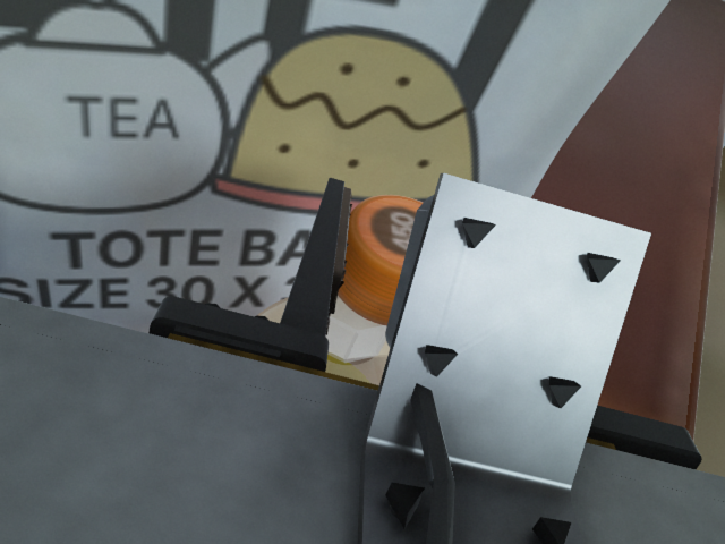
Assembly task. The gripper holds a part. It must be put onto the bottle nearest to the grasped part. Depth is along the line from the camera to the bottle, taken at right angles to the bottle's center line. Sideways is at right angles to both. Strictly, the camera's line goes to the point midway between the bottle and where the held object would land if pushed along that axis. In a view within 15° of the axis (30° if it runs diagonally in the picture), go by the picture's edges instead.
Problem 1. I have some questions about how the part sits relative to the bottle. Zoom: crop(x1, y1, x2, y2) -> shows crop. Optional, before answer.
crop(250, 160, 520, 430)
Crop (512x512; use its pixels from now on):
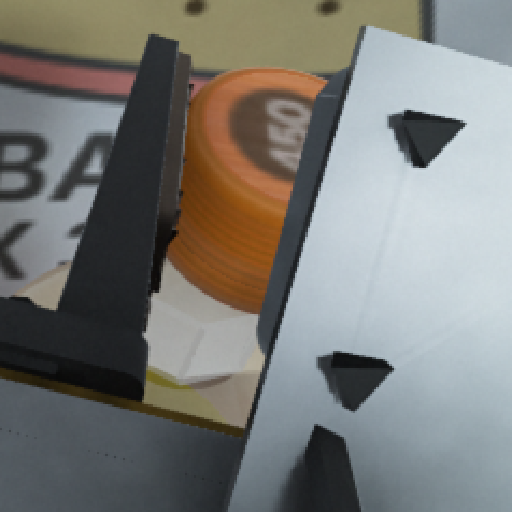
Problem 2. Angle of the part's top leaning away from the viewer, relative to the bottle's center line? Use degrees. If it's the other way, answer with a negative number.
+6
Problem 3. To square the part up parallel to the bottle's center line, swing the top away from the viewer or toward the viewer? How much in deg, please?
toward, 6°
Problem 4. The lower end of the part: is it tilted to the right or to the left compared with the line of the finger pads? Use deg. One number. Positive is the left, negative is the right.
0
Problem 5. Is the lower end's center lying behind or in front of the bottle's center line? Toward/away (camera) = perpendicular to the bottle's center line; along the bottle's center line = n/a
behind
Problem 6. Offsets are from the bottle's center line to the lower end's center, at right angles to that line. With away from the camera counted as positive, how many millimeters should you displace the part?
-3 mm
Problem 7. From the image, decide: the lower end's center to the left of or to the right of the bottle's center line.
right
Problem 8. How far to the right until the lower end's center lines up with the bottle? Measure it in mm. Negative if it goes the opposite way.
-5
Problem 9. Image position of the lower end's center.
(258, 231)
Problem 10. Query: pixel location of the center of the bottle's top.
(206, 254)
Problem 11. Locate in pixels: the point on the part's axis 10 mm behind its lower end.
(279, 183)
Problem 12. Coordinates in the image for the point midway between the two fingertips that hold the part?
(278, 161)
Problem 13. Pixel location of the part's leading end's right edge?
(361, 276)
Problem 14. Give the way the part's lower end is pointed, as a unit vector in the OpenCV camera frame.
[-0.27, 0.67, 0.69]
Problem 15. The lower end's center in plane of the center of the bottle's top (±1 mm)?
no
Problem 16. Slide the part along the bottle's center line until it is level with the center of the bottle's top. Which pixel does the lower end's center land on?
(246, 256)
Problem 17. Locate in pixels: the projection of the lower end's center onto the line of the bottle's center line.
(217, 229)
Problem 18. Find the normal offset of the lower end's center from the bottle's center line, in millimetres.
6 mm
